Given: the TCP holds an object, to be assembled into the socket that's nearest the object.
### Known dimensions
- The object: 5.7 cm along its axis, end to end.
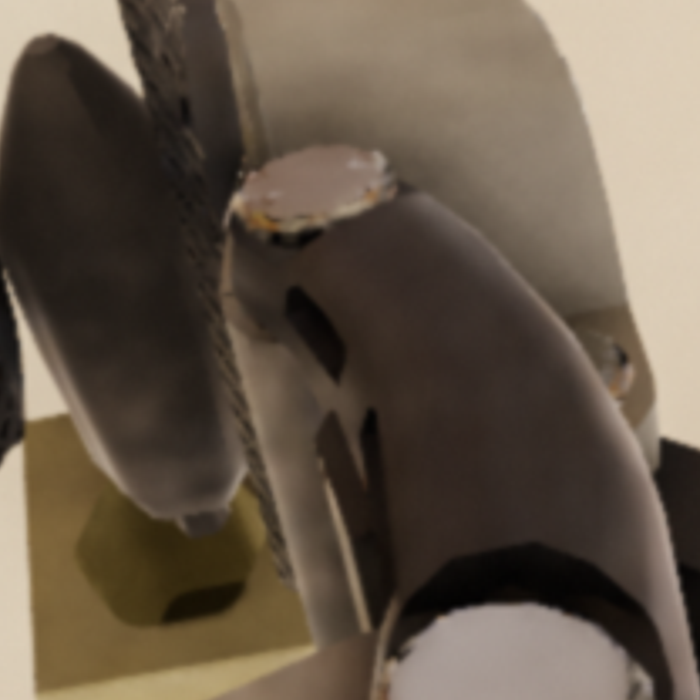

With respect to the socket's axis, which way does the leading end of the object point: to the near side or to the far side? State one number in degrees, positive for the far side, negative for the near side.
-11
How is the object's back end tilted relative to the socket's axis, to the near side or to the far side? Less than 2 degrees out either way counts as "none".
Far side
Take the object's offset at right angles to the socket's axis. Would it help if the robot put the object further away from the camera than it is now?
Yes
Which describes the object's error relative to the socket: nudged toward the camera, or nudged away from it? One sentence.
It's nudged toward the camera.
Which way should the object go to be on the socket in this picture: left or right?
left
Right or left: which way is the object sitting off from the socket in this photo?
right
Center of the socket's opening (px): (169, 538)
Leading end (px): (203, 517)
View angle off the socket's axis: 32 degrees
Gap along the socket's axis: 5.6 mm
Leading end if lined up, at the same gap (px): (157, 512)
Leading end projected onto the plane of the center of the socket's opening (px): (214, 543)
